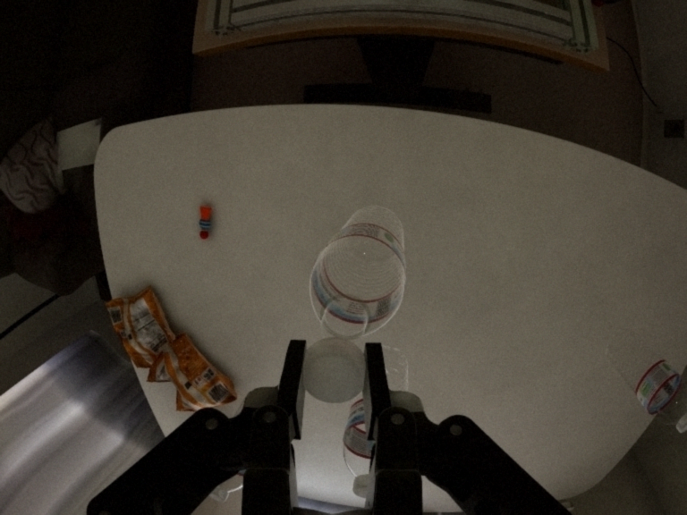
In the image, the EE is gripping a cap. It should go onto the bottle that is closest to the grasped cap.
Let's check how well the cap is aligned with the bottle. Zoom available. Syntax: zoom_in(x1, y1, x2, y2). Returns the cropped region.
zoom_in(260, 280, 400, 420)
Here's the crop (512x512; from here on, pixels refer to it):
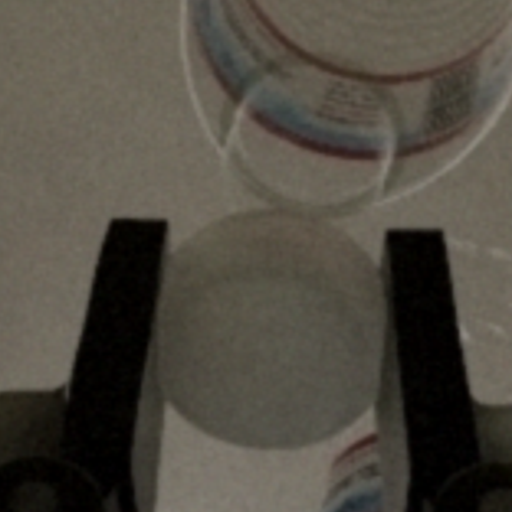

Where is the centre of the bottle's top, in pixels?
(301, 175)

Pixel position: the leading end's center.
(271, 313)

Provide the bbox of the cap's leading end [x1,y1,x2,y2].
[154, 207, 387, 409]

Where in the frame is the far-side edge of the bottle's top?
(281, 238)

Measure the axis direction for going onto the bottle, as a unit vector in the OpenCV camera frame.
[0.16, -0.31, 0.94]

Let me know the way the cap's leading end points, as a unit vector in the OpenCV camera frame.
[-0.03, -0.11, 0.99]

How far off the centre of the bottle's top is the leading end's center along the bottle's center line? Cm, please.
2.3 cm

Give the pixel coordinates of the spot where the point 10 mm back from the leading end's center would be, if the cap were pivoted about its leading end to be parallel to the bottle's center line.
(254, 366)

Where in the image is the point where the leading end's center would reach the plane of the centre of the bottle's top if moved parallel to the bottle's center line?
(302, 211)

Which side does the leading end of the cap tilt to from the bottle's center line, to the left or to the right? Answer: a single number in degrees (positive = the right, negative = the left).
-7

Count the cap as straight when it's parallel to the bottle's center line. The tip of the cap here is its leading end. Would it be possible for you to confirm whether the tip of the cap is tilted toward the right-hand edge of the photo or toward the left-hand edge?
It is tilted toward the left-hand edge.

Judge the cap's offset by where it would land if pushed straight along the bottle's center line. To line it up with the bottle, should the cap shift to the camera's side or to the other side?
the camera's side

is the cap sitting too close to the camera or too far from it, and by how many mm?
too far from the camera, 6 mm

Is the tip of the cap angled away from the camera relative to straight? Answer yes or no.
yes

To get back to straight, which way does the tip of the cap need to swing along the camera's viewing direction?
Toward the camera
